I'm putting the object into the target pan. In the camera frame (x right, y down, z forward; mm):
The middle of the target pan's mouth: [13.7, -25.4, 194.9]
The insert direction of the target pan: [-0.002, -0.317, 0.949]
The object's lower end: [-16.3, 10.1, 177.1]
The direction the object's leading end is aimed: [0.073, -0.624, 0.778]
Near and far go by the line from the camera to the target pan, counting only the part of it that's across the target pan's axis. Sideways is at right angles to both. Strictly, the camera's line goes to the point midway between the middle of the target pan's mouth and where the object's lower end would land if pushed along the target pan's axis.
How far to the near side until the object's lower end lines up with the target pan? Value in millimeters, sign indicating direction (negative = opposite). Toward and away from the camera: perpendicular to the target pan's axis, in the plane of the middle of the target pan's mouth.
28.6

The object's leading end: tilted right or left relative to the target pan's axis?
Right

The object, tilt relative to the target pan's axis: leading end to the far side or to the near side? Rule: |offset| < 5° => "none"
Near side

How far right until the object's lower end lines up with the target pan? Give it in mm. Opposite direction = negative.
29.4
